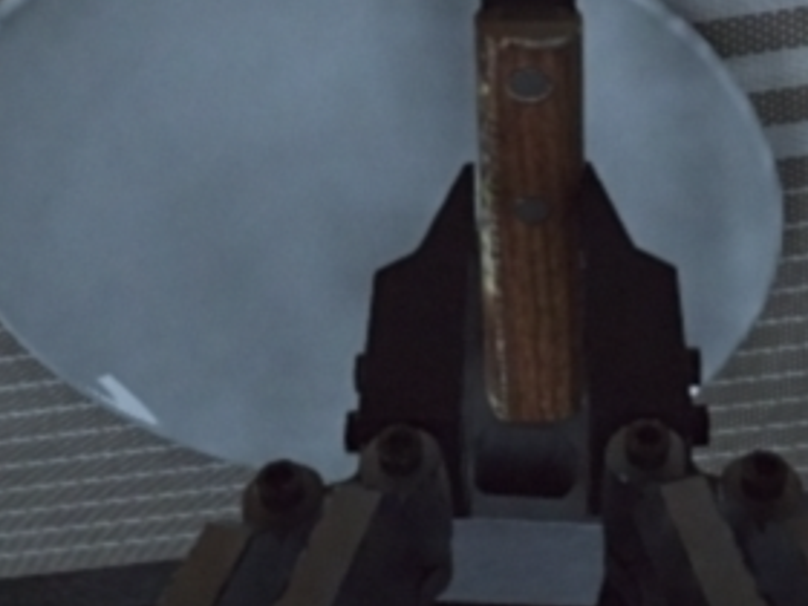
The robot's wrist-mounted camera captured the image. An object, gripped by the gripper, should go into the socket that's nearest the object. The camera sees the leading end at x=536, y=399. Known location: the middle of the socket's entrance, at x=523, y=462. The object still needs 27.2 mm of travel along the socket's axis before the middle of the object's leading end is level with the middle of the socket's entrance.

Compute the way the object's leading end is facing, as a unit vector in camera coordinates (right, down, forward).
[-0.02, 0.68, 0.73]
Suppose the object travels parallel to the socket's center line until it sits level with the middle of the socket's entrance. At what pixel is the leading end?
x=522, y=475
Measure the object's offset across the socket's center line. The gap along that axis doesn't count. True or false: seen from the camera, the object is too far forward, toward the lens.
True
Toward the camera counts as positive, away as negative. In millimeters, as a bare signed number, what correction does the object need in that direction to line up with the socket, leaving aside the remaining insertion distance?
-3.3
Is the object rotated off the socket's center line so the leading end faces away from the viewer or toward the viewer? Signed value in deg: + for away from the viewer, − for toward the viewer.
5
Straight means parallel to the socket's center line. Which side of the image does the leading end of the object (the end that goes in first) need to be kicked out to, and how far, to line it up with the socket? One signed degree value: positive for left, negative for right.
6°
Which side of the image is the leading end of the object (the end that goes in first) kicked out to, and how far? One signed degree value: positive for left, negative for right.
-6°
